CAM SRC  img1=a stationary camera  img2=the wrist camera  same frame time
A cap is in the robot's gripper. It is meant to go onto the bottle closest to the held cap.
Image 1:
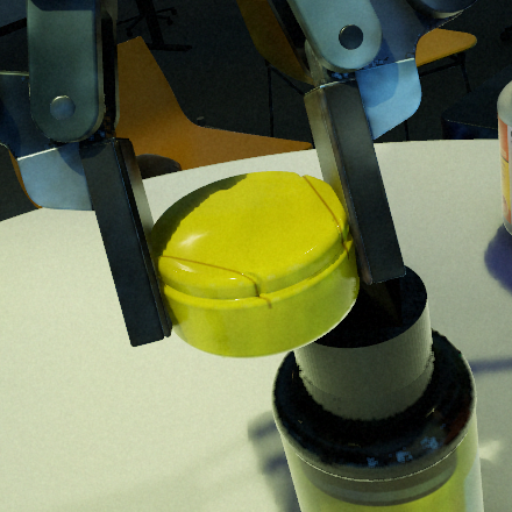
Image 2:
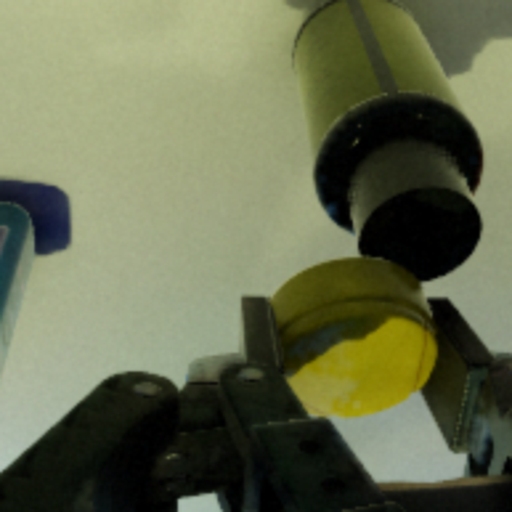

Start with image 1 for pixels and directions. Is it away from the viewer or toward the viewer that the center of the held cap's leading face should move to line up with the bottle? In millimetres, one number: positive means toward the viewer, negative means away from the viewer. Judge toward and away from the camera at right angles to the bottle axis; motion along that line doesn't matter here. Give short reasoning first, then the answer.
Image 1: leading end at [261, 288], bottle at [353, 297]
Image 2: leading end at [345, 316], bottle at [420, 237]
Let g be the gap along the axis, d the offset away from image 1's camera, and s the offset to the right in image 1
s ≈ -19.0 mm
In image 1 it looks 4.5 mm out along the axis: 0.78 g + 0.63 d + 0.05 s = 4.5
In image 2 it looks 12.6 mm out along the axis: 0.69 g - 0.62 d + 0.37 s = 12.6
Solving: g = 17.1 mm, d = -12.6 mm
So: -12.6
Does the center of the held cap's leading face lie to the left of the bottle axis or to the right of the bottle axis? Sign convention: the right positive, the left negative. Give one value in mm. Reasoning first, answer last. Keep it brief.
Leading end at [261, 288], bottle at [353, 297]
Gap along the axis ≈ 17.2 mm
Pushed straight on, it lands at [277, 351]
Its miss has a component of 85.7 px to the left
Scale that way ≈ 4.51 px/mm
Offset = 85.7 / 4.51 = 19.0 mm
So: -19.0
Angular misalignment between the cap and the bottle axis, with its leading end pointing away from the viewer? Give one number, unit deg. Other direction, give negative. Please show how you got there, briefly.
If it were straight, the cap would be seen about 53° from end-on
It's seen about 53° from end-on
Its back end leans 53 - 53 = 0°
So: 0
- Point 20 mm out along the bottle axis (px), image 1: [340, 225]
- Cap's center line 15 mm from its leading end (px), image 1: [246, 227]
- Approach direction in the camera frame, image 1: [0.22, 0.86, 0.45]
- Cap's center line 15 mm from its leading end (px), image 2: [353, 365]
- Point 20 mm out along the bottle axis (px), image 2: [437, 294]
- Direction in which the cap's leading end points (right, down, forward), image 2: [0.01, -0.62, 0.78]
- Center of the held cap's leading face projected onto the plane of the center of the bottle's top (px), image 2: [337, 267]
